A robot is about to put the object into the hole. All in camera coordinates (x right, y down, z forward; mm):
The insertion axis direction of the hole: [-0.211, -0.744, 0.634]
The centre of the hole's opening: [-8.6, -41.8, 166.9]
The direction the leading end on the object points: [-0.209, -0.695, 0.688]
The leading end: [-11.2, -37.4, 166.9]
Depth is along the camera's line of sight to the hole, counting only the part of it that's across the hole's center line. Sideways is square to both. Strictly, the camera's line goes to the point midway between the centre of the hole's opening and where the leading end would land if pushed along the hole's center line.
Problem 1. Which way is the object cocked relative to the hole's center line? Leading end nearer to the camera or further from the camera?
Further
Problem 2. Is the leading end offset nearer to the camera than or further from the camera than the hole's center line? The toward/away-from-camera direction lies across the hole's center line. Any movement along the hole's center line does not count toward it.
Further
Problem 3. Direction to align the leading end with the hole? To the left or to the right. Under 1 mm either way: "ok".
Right
